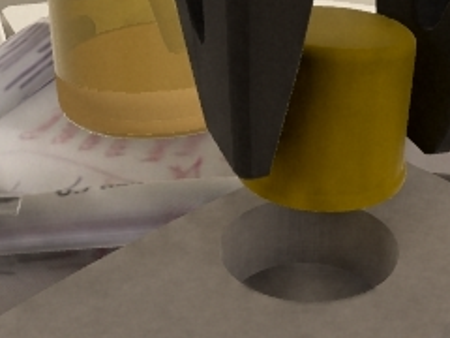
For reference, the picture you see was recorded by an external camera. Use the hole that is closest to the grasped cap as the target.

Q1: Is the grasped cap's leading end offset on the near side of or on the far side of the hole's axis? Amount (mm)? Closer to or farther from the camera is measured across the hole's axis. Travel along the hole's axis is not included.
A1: far side, 5.6 mm

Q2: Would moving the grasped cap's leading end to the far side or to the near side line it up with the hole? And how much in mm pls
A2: near side, 5.6 mm

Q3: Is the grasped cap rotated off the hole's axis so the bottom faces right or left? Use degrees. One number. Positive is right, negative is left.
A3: -1

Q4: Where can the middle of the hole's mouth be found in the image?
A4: (309, 244)

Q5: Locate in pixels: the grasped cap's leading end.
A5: (320, 167)

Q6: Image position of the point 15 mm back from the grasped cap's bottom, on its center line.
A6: (331, 57)

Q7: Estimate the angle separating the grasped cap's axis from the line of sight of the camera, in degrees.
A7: 61°

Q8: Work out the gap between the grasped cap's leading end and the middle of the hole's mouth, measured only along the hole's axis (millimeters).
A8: 8.3 mm

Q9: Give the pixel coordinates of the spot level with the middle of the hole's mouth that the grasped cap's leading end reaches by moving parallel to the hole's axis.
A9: (316, 221)
